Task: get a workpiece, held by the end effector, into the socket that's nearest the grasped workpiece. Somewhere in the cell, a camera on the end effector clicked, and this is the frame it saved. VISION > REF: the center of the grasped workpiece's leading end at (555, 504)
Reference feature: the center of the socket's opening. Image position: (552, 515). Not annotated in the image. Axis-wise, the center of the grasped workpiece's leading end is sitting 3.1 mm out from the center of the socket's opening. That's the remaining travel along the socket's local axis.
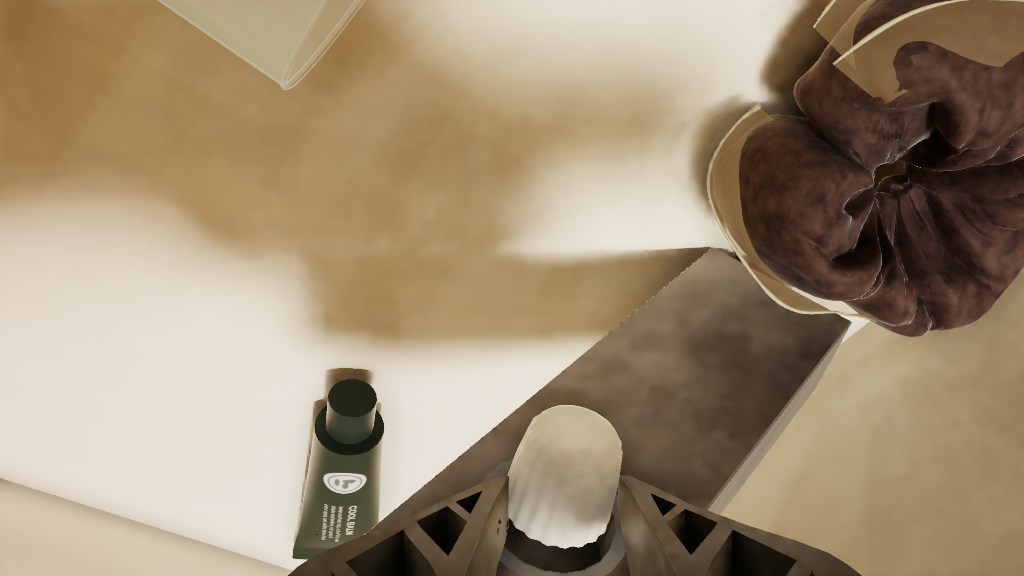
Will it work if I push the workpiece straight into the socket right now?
No. Swing the workpiece's back end 6° nearer to the camera, pivoting on its leading end. Then slide it straight in.
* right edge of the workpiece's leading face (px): (608, 523)
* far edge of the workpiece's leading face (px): (567, 469)
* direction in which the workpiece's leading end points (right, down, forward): [-0.19, 0.84, 0.51]
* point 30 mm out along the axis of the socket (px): (603, 363)
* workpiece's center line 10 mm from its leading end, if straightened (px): (571, 457)
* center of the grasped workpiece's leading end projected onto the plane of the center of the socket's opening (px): (551, 518)
